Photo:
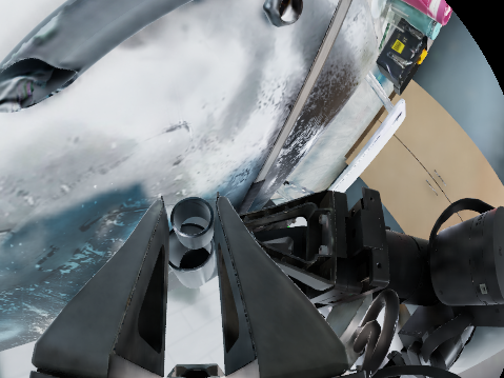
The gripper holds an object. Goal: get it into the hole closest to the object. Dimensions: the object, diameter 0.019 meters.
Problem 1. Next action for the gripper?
Swing the object's back end 7° away from the viewer, pivoting on its leading end. Move the object 5.6 mm to the left and 6.0 mm toward the viewer. Then push it straight in.
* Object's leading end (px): (195, 231)
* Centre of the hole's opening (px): (188, 246)
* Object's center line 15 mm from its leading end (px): (193, 222)
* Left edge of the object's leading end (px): (177, 236)
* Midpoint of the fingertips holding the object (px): (190, 207)
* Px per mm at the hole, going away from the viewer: 1.8
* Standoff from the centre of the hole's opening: 3.4 mm
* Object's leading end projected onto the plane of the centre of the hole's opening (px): (195, 234)
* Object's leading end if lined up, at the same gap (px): (187, 244)
